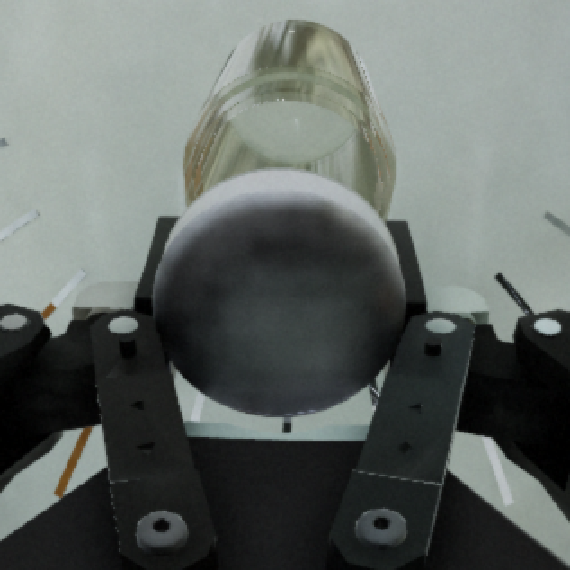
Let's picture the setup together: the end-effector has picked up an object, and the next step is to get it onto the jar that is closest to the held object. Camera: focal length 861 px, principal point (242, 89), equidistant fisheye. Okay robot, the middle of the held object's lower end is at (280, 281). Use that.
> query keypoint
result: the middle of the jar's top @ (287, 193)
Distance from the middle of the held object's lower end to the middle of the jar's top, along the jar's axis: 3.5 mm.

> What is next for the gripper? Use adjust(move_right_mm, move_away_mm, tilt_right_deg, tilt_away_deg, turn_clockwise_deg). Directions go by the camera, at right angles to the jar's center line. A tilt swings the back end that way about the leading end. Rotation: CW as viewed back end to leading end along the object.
adjust(0.3, -16.2, 0, 2, 0)
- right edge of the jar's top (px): (392, 200)
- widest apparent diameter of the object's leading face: 238 px
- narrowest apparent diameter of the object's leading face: 217 px
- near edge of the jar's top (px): (294, 90)
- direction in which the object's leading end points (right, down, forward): [0.06, -0.18, 0.98]
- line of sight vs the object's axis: 23°
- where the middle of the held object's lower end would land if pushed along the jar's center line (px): (280, 273)
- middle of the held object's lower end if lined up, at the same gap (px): (287, 200)
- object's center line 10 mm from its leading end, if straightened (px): (278, 304)
